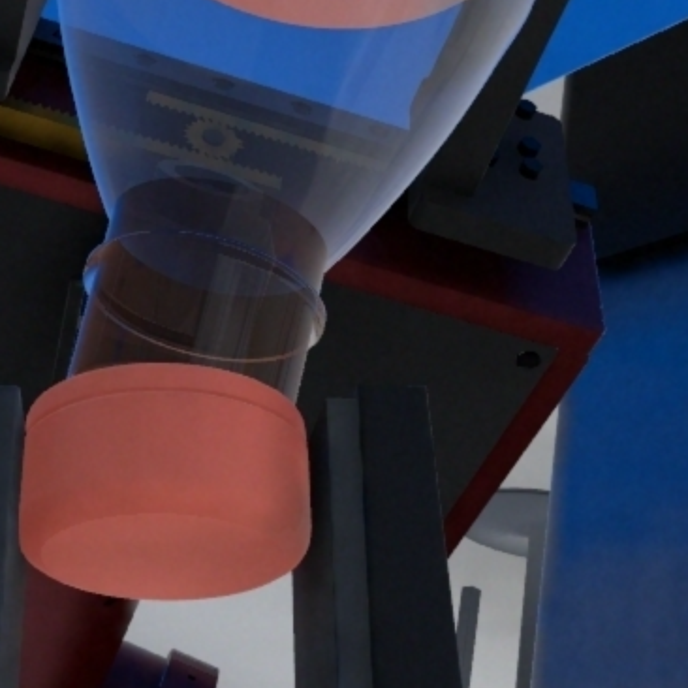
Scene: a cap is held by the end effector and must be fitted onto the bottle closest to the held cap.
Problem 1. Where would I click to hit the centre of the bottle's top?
(176, 410)
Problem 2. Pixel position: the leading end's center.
(165, 425)
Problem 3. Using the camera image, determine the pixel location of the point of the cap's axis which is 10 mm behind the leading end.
(163, 513)
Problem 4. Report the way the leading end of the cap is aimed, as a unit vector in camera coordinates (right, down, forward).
[0.01, -0.86, 0.51]
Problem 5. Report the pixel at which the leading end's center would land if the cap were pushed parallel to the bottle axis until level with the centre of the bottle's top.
(173, 393)
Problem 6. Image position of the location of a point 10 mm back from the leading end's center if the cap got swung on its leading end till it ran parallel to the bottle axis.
(144, 514)
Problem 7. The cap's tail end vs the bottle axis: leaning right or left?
Right
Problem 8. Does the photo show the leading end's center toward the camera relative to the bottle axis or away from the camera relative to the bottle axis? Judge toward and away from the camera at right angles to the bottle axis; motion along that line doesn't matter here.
Toward
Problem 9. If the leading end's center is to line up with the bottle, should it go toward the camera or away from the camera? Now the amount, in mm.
Away, 4.7 mm
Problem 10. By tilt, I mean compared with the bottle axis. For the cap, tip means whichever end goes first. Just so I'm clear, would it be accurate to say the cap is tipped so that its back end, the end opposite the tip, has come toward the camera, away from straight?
Yes
